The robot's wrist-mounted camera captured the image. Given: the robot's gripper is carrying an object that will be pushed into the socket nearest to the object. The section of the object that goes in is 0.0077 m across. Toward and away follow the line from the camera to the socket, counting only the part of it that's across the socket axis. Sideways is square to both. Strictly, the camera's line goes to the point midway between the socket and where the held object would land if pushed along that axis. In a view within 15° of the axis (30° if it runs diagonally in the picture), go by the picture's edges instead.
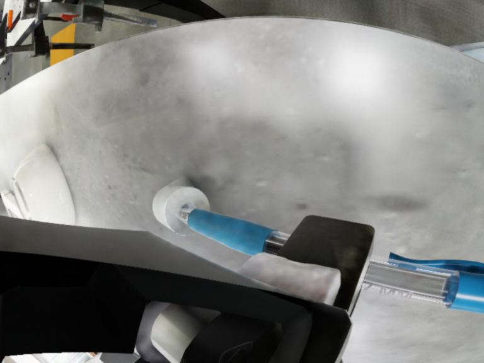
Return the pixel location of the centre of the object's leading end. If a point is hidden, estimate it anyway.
(177, 212)
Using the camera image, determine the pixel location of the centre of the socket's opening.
(188, 211)
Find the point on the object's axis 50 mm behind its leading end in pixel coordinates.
(261, 242)
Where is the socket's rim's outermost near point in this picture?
(180, 208)
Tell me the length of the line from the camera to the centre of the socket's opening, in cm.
11.8 cm
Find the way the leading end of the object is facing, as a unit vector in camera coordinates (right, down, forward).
[-0.76, -0.12, 0.64]
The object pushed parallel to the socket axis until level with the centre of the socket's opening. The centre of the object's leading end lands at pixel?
(176, 211)
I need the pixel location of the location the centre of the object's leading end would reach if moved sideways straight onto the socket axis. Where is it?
(189, 212)
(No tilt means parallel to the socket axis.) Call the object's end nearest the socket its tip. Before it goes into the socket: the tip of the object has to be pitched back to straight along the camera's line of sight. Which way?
Away from the lens
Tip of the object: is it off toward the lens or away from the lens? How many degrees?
Toward the lens, 17°
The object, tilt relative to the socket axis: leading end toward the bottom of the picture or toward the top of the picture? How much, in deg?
0 degrees
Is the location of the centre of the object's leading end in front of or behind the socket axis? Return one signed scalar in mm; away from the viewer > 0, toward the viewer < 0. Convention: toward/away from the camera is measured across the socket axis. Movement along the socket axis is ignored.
-6.0
